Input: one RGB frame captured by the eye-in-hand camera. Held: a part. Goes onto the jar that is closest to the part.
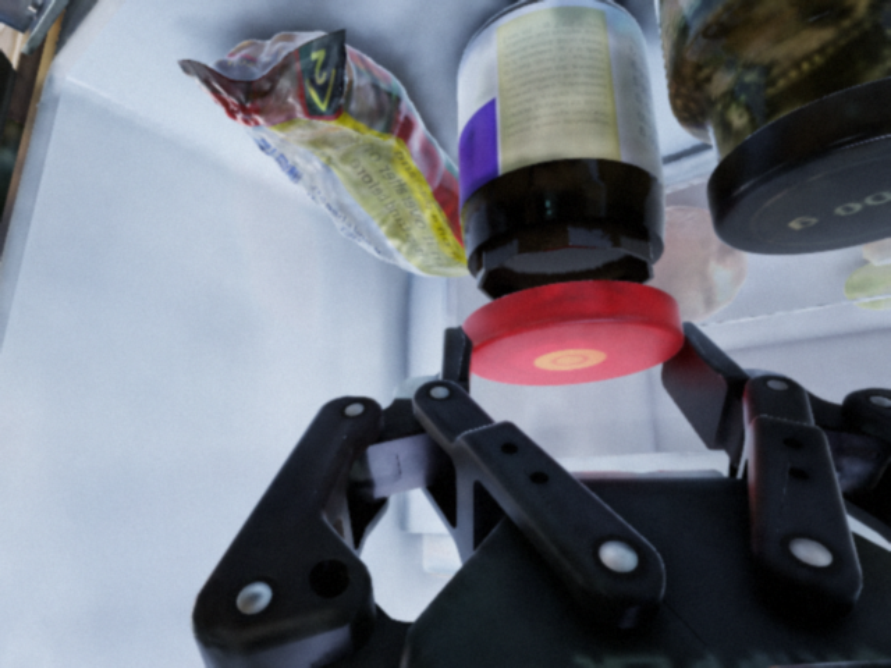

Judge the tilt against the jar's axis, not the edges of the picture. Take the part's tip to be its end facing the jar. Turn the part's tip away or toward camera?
toward
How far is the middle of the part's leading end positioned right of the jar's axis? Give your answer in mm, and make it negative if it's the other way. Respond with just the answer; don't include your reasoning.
-0.2
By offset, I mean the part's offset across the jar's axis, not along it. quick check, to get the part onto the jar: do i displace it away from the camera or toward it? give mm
away from the camera, 11.1 mm
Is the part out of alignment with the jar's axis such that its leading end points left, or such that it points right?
Left
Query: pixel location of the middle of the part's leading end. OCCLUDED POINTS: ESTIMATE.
[565, 325]
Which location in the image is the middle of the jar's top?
[563, 282]
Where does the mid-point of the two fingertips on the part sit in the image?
[560, 348]
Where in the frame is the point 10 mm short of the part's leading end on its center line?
[569, 357]
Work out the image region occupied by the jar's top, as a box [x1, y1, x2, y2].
[478, 246, 653, 309]
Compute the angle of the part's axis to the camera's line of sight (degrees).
70.0
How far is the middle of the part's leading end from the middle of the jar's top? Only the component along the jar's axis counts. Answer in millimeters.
18.2 mm
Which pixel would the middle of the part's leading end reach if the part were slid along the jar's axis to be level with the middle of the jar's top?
[561, 270]
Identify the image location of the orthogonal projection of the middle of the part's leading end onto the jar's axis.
[567, 335]
